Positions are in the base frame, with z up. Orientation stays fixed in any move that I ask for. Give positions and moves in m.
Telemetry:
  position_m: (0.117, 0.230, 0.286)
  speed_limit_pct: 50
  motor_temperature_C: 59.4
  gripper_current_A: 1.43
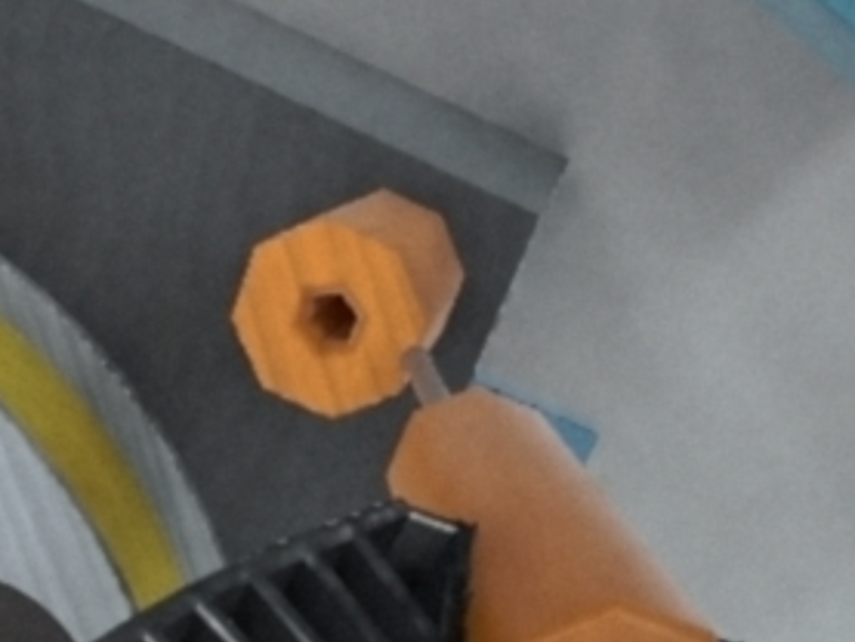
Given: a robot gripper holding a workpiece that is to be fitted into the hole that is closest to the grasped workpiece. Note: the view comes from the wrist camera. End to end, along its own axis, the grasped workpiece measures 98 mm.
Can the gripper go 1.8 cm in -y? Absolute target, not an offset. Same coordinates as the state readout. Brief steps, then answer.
Now at (0.117, 0.230, 0.286)
Move by (0.000, -0.018, 0.000)
x: 0.117 + 0.000 = 0.117
y: 0.230 - 0.018 = 0.212
z: 0.286 + 0.000 = 0.286
Answer: (0.117, 0.212, 0.286)
